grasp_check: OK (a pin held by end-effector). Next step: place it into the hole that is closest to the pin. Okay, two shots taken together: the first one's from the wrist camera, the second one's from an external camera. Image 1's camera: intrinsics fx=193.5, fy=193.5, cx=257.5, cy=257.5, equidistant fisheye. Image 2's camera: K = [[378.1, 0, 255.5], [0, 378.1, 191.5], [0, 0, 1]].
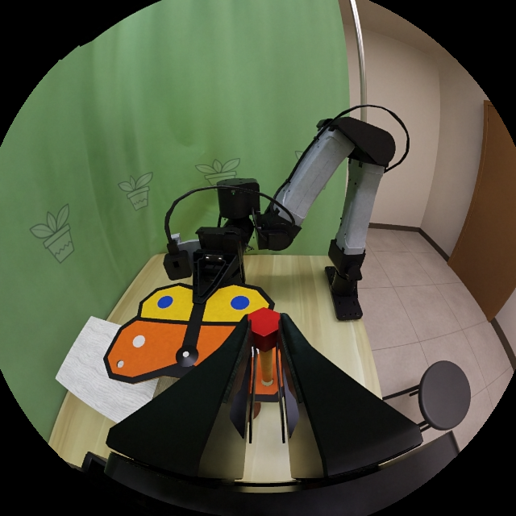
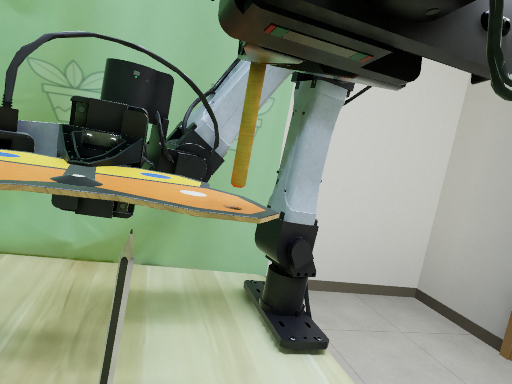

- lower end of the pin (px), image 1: (267, 378)
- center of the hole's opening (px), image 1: (267, 380)
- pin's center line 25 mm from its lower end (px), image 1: (266, 367)
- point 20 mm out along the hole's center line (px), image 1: (267, 373)
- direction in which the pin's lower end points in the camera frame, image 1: [0.06, 0.81, 0.58]
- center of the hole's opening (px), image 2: (232, 207)
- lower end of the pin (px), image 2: (237, 187)
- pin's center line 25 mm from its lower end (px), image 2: (245, 139)
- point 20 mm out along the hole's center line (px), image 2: (239, 170)
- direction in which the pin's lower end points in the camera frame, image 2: [-0.17, 0.98, 0.12]
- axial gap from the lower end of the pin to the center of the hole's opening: 11.4 mm
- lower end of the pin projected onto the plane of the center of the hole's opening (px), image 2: (233, 208)
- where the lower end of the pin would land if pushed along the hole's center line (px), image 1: (267, 382)
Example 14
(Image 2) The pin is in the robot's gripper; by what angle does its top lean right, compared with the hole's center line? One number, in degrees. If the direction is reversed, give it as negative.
-1
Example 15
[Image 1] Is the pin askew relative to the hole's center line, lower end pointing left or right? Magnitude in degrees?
1° right
